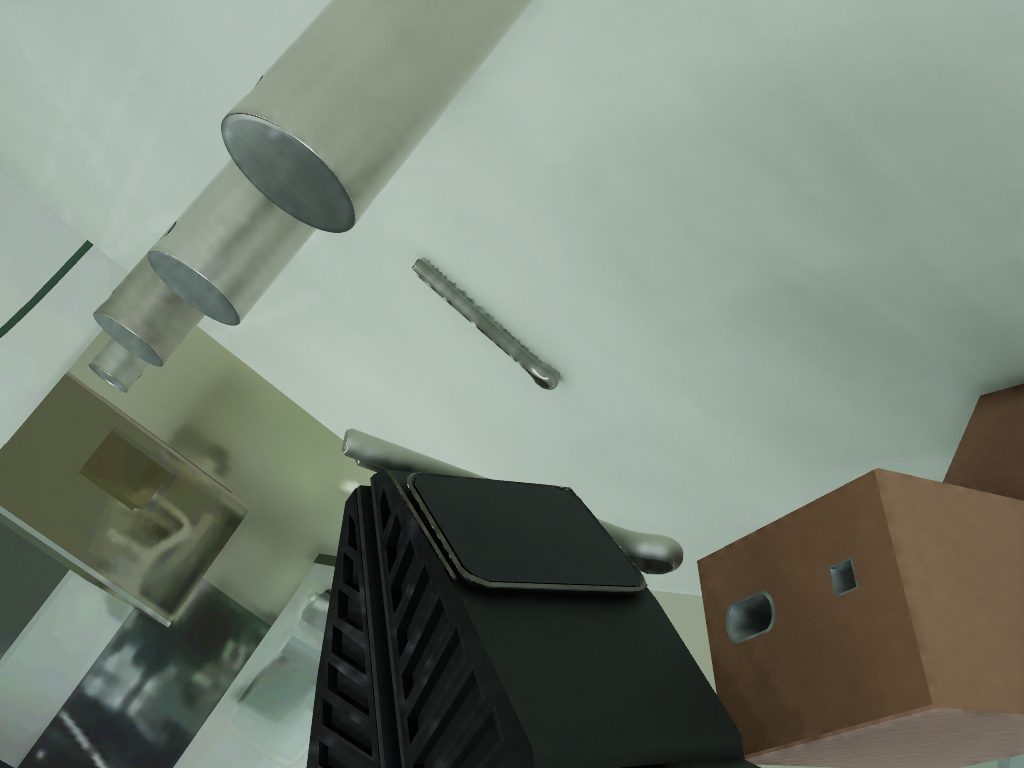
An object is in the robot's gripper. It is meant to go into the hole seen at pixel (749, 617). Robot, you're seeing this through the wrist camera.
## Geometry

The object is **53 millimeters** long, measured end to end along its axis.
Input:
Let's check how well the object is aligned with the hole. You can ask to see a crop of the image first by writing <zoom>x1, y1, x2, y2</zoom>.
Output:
<zoom>580, 480, 850, 750</zoom>
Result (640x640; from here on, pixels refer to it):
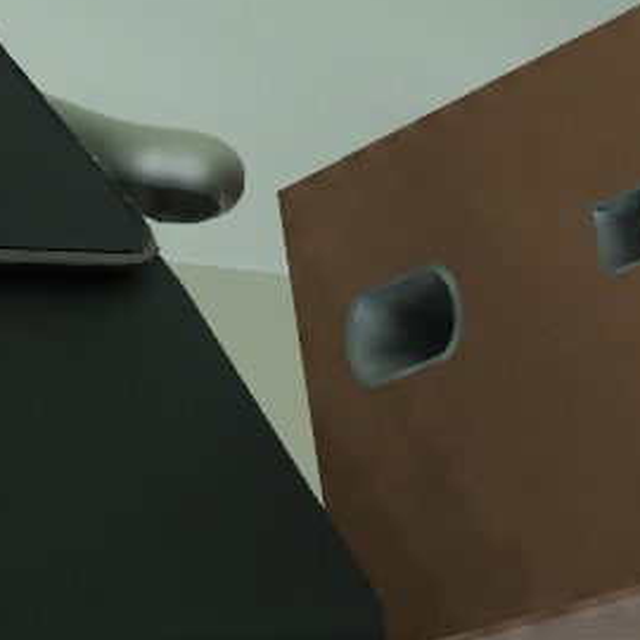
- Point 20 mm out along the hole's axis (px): (129, 291)
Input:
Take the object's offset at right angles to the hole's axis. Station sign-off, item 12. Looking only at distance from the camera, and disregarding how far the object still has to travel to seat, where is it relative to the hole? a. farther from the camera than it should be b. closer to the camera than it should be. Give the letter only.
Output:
a
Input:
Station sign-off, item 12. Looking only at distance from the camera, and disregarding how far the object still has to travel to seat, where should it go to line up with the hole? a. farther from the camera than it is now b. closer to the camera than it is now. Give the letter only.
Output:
b
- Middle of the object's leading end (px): (230, 195)
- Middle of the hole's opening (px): (402, 325)
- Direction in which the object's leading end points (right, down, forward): [0.85, 0.35, 0.40]
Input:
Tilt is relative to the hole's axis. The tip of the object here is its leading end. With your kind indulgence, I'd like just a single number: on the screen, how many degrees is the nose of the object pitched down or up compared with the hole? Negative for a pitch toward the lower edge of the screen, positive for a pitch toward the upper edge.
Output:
-9°
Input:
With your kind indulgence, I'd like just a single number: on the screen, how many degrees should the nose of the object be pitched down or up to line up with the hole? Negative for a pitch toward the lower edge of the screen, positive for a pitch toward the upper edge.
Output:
+9°
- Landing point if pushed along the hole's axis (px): (340, 211)
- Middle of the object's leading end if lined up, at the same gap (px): (288, 311)
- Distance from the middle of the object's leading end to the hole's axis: 9.2 mm
